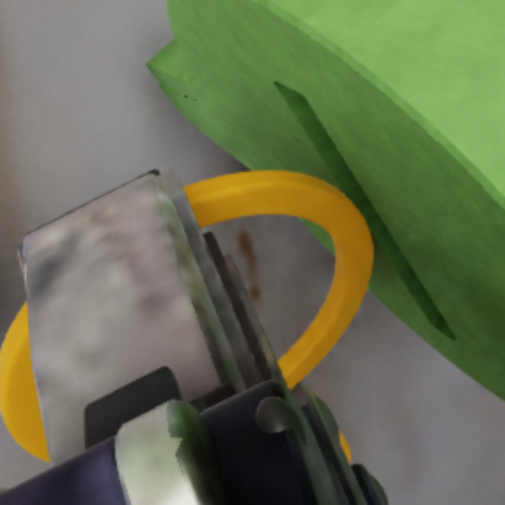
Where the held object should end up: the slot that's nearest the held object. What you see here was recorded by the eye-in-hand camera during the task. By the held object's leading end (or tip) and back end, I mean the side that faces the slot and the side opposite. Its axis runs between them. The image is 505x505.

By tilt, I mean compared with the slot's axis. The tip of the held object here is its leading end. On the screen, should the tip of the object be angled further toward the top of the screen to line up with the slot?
Yes
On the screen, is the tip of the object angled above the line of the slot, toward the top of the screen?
No
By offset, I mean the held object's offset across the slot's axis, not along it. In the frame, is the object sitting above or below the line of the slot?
Above
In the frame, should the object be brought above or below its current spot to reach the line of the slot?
Below
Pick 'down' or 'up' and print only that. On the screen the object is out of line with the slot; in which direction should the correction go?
down
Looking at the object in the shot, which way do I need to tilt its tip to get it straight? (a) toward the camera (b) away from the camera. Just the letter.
b
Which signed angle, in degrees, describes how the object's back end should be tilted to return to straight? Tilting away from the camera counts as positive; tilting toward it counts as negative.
-4°
